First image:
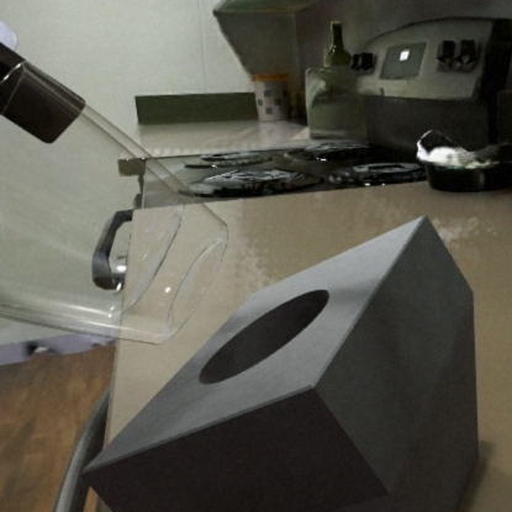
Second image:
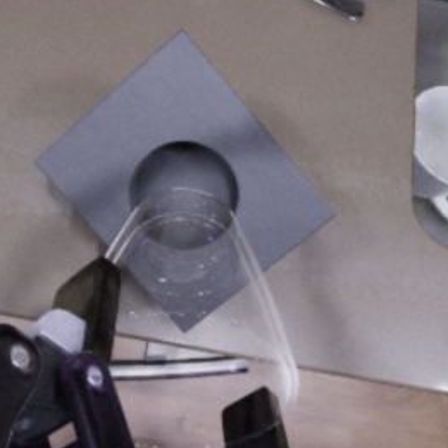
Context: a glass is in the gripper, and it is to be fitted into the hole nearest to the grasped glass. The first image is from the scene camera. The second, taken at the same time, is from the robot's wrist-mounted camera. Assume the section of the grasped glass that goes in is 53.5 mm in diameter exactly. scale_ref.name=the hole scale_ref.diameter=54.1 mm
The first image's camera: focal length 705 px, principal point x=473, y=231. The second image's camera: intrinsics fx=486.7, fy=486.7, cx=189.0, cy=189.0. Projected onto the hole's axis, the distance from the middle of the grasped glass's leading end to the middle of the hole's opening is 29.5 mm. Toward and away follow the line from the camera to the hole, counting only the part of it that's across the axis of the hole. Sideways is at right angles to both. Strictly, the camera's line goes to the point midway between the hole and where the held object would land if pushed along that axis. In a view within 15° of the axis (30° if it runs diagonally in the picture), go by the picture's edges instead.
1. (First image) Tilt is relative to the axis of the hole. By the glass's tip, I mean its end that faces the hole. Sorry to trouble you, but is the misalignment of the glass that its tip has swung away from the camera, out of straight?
Yes

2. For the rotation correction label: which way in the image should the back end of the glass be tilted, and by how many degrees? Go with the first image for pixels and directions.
Right, 27°

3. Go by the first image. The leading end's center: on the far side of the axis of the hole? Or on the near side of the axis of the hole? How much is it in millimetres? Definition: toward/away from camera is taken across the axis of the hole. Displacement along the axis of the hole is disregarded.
3 mm to the near side

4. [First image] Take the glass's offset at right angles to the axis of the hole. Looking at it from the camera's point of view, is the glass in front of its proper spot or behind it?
front
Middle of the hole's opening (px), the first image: x=265, y=334
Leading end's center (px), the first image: x=195, y=284
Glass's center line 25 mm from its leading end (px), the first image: x=124, y=250
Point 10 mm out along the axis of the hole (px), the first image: x=249, y=312
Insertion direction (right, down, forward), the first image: [0.48, 0.83, 0.29]
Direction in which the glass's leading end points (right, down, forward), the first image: [0.73, 0.48, 0.49]
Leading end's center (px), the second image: x=182, y=229
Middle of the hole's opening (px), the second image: x=183, y=196
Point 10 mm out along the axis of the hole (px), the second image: x=181, y=199
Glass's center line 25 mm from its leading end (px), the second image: x=181, y=270
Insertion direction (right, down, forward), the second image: [0.07, -0.15, 0.99]
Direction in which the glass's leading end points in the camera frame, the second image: [0.01, -0.59, 0.81]
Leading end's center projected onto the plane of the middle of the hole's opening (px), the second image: x=187, y=215
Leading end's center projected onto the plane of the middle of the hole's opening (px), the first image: x=244, y=351

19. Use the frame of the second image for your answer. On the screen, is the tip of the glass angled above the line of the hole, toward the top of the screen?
Yes

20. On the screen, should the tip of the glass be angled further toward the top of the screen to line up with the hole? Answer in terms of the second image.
No

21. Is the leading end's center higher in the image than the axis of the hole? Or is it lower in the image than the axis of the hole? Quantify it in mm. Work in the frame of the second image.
9 mm lower

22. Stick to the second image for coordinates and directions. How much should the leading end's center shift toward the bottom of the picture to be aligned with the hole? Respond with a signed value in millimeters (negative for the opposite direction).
-9
